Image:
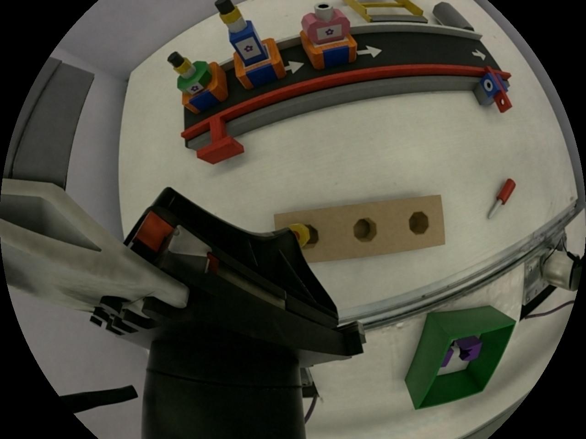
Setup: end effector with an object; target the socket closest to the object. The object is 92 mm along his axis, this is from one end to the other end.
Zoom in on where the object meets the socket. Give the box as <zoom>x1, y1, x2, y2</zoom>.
<zoom>270, 190, 370, 290</zoom>
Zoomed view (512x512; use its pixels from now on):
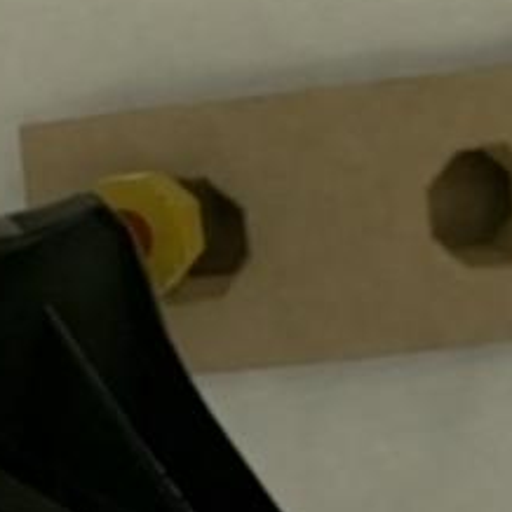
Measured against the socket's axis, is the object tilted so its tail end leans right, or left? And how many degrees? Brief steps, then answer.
Leading end at (175, 217)
20 mm back along its center line: (142, 231)
If it were straight, that would be at (159, 224)
The difference has a component of 17.9 px left
At about 5.41 px/mm, that's 17.9 / 5.41 = 3.3 mm
Its tail end leans asin(3.3 / 20) = 9° that way, so its leading end points right
Final answer: Left, 9 deg
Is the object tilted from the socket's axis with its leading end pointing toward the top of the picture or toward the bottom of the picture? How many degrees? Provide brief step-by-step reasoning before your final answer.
Leading end at (175, 217)
20 mm back along its center line: (142, 231)
If it were straight, that would be at (159, 224)
The difference has a component of 7.2 px toward the bottom of the picture
At about 5.44 px/mm, that's 7.2 / 5.44 = 1.3 mm
Its tail end leans asin(1.3 / 20) = 4° that way, so its leading end points toward the top of the picture
Final answer: Up, 4 deg
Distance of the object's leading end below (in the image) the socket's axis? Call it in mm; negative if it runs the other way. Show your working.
Leading end at (175, 217), socket at (186, 241)
Gap along the axis ≈ 4.0 mm
Pushed straight in, it lands at (177, 216)
Its miss has a component of 24.7 px toward the top of the picture
Scale that way ≈ 4.85 px/mm
Offset = 24.7 / 4.85 = 5.1 mm
Final answer: -5.1
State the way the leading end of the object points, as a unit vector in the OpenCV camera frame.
[0.35, -0.07, 0.93]
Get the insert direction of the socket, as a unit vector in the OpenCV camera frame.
[0.20, 0.00, 0.98]
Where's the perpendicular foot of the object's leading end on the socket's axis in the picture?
(184, 243)
